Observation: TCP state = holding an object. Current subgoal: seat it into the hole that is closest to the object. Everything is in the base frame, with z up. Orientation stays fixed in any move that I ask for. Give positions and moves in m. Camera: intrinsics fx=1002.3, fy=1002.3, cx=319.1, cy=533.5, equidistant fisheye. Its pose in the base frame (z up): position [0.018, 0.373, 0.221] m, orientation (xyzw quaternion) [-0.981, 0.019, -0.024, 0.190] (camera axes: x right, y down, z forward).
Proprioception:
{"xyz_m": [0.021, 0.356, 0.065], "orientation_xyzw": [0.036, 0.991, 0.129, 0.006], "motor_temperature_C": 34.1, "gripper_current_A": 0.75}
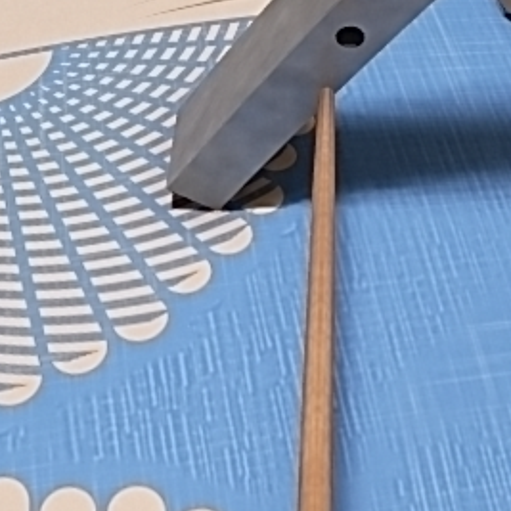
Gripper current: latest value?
0.75 A
